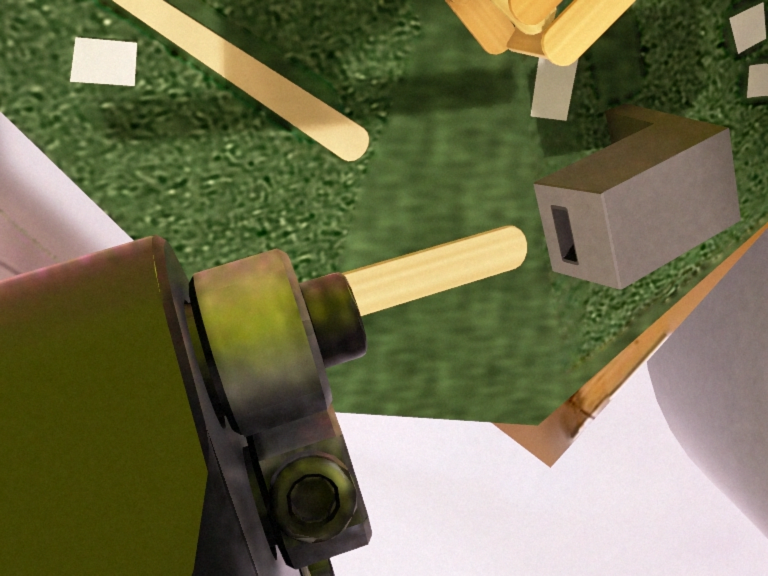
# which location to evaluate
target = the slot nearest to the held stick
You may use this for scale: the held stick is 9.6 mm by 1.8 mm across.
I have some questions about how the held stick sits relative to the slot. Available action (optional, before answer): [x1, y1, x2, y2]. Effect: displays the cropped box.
[350, 110, 590, 350]
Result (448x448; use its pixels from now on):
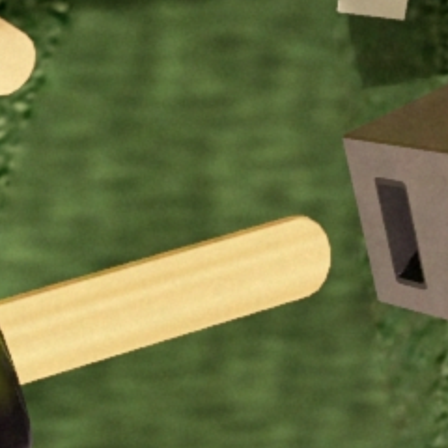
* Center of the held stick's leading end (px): (327, 248)
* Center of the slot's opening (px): (400, 233)
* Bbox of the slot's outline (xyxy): [376, 183, 424, 284]
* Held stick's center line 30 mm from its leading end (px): (98, 316)
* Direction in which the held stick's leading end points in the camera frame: [0.90, -0.27, 0.33]
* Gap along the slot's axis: 13.2 mm
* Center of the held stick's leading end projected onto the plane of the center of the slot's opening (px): (410, 204)
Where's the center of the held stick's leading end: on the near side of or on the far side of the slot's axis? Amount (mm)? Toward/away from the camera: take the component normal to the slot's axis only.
Near side, 4.5 mm
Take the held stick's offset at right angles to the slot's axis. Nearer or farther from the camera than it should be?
nearer
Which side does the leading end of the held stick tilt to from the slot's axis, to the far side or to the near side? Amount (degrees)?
Near side, 3°
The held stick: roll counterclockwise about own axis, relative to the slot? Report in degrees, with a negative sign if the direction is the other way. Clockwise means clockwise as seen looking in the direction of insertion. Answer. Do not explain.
+1
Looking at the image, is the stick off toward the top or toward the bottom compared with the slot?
It's off toward the top of the image.
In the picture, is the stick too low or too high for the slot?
It's too high in the picture.
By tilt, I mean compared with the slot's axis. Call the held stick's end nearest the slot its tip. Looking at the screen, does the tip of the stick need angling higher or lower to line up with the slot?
Higher
